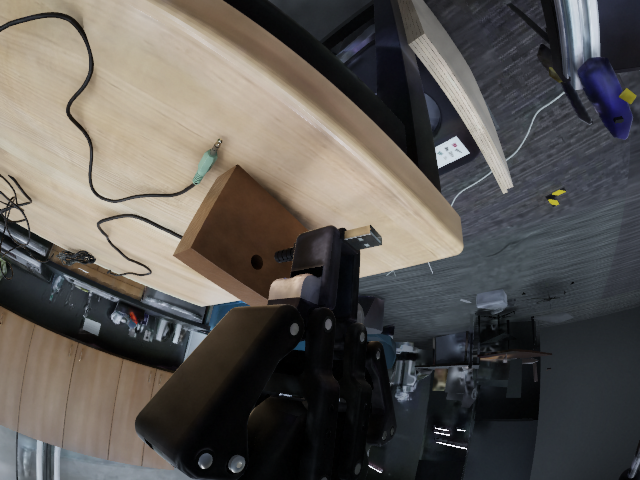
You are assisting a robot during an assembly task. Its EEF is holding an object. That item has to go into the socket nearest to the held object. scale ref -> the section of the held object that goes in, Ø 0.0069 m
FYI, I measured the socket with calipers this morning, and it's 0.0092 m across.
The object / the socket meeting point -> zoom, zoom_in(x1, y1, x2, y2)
zoom_in(220, 210, 320, 310)
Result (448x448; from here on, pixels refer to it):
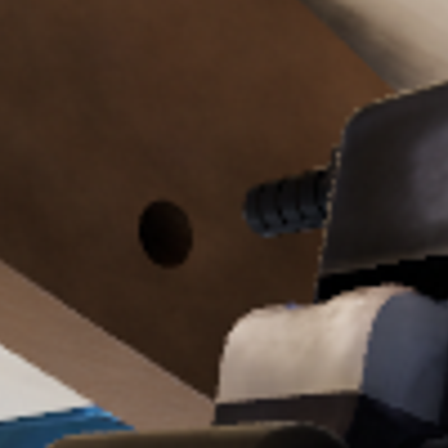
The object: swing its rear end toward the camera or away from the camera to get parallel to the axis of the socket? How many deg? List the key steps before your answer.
If it were straight, the object would be seen about 44° from end-on
It's seen about 49° from end-on
Its rear end leans 49 - 44 = 5° away from the camera, so its leading end points toward the camera
=> 5° toward
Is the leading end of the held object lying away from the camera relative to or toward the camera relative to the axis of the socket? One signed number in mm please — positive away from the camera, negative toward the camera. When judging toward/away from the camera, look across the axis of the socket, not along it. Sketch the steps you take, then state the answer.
Leading end at (259, 211), socket at (166, 233)
Gap along the axis ≈ 21.5 mm
Pushed straight in, it lands at (148, 236)
Its miss has a component of 17.4 px toward the camera
Scale that way ≈ 5.8 px/mm
Offset = 17.4 / 5.8 = 3.0 mm
=> -3.0
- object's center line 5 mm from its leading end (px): (290, 204)
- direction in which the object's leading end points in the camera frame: [-0.82, 0.20, 0.54]
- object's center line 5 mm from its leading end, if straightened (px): (288, 204)
